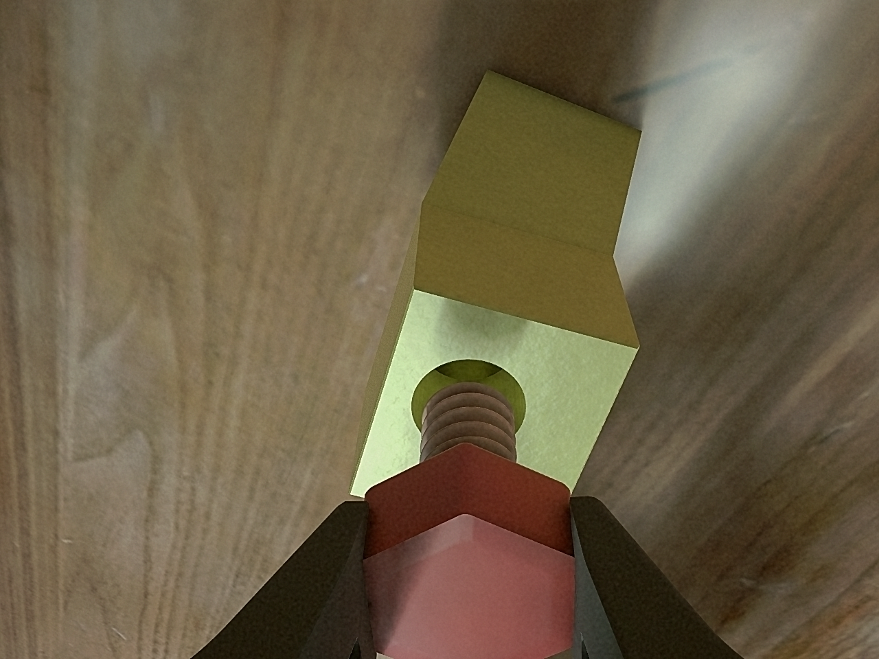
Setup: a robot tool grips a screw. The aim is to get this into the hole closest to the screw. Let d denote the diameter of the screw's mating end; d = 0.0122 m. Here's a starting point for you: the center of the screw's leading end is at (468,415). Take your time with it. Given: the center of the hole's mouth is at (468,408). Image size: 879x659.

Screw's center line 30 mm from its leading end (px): (468,583)
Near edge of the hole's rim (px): (468,359)
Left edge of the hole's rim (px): (411,408)
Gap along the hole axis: 9.8 mm
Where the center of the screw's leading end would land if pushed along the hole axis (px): (467,375)

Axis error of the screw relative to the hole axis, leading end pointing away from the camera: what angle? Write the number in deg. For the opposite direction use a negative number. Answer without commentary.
-1

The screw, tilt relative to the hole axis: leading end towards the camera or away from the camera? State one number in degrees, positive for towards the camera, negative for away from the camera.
1

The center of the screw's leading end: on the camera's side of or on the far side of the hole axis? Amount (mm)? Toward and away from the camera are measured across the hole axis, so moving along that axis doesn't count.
Camera's side, 5.5 mm

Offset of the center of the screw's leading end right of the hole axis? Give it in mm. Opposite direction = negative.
-0.1

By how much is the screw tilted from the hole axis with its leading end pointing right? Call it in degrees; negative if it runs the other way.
0
